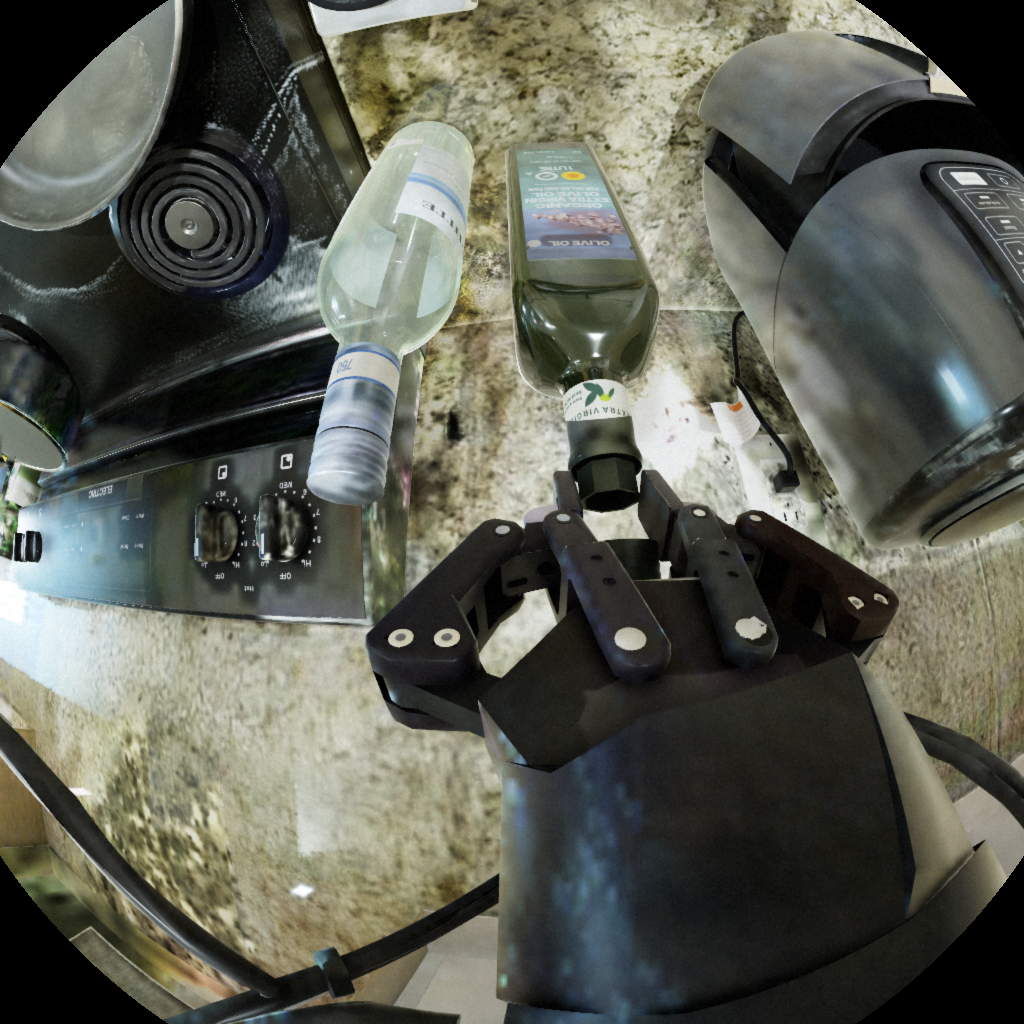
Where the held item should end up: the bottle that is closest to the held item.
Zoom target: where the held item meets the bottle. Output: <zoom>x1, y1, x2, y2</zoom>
<zoom>540, 430, 690, 580</zoom>
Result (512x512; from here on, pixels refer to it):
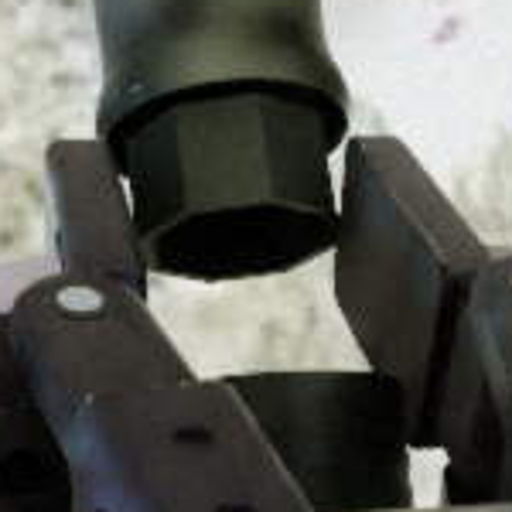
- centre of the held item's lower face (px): (260, 396)
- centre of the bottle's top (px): (239, 243)
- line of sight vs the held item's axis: 81°
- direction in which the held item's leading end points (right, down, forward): [-0.03, -0.97, 0.24]
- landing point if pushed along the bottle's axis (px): (237, 202)
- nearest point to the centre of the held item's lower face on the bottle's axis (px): (260, 426)
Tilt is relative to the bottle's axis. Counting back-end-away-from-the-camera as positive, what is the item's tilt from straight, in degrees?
8 degrees
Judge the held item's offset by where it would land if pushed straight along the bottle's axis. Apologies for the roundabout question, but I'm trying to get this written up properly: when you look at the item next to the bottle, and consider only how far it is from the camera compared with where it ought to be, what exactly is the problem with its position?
It's too close to the camera
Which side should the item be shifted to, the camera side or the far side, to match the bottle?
The far side, 11.9 mm.
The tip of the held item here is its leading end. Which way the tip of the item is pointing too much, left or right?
It points too much to the right.
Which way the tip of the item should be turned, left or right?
It should be turned to the left.
